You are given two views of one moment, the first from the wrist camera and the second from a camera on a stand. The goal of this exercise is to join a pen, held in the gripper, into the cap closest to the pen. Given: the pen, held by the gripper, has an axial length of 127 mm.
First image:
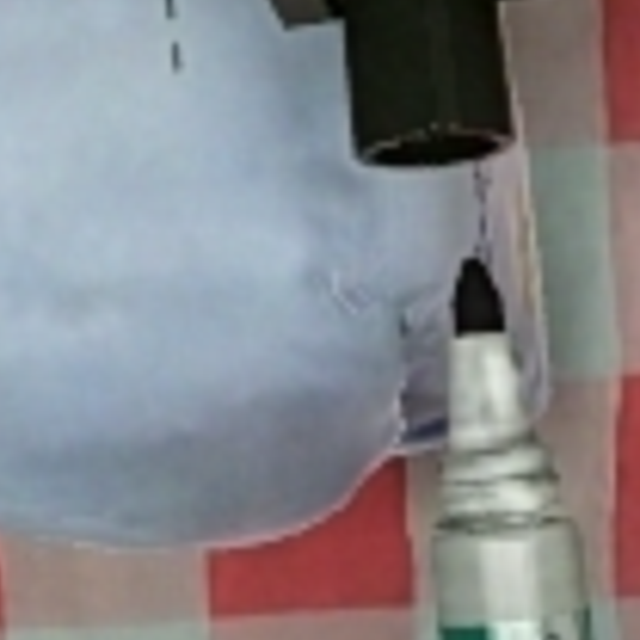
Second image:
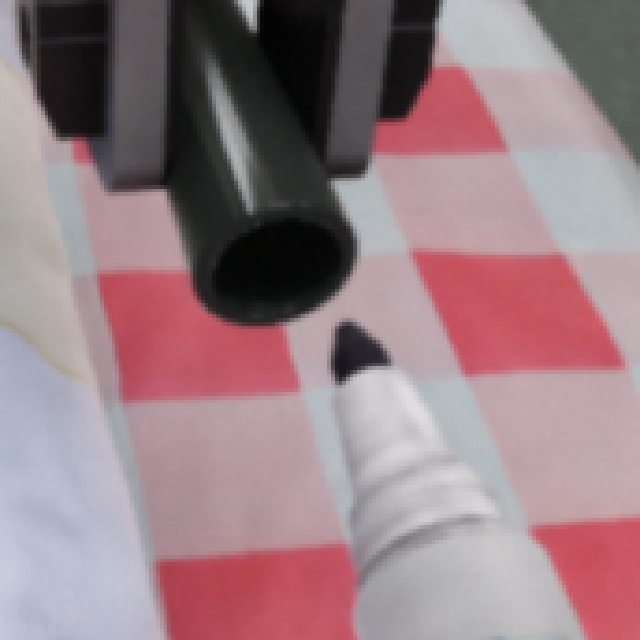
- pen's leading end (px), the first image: [471, 257]
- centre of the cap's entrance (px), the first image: [435, 151]
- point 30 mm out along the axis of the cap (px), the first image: [470, 456]
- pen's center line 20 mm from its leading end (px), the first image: [495, 462]
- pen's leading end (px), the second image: [344, 325]
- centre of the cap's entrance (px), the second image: [277, 268]
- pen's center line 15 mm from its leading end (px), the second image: [399, 462]
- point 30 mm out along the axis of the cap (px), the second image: [376, 526]
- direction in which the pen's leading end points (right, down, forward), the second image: [-0.23, -0.69, 0.68]
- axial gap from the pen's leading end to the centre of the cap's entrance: 0.011 m
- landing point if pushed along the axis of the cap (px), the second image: [309, 241]
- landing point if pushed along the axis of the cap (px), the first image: [458, 141]

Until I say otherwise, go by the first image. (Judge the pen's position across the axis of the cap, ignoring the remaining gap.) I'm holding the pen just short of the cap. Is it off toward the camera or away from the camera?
It's off toward the camera.

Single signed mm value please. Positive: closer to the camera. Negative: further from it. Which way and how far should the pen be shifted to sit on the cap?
-4

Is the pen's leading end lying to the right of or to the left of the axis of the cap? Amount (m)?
0.002 m right

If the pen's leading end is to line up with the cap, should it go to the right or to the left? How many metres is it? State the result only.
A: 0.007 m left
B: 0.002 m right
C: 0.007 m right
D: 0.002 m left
D

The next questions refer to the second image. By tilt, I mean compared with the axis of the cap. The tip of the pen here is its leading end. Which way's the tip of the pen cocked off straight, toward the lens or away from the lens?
Toward

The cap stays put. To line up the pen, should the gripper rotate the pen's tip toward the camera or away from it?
Rotate the tip 2.1° away from the camera.

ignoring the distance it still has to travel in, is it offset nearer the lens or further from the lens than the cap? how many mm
nearer the lens, 2 mm

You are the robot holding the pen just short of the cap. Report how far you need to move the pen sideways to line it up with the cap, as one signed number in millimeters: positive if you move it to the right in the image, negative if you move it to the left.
-4 mm

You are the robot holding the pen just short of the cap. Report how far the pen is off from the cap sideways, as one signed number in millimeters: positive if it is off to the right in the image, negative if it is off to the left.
+4 mm
